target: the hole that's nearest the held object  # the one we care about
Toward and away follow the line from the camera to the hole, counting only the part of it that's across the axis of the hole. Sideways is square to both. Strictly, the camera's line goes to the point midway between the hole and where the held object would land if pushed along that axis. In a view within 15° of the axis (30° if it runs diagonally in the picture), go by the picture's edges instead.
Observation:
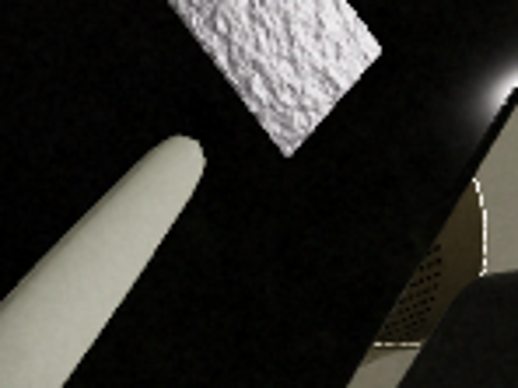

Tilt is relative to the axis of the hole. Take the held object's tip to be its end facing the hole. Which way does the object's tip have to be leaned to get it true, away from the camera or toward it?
Away

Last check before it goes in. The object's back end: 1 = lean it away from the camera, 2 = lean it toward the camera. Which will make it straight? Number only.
2

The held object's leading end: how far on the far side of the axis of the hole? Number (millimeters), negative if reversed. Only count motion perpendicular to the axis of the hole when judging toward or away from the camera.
-5.6

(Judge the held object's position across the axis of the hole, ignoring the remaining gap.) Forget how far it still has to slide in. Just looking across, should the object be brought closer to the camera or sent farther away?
farther away
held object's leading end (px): (195, 142)
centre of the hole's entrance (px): (203, 120)
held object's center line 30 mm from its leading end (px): (64, 302)
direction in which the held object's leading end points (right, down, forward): [0.60, -0.65, 0.47]
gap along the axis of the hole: 8.9 mm
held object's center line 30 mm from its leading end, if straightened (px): (65, 280)
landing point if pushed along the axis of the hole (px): (229, 106)
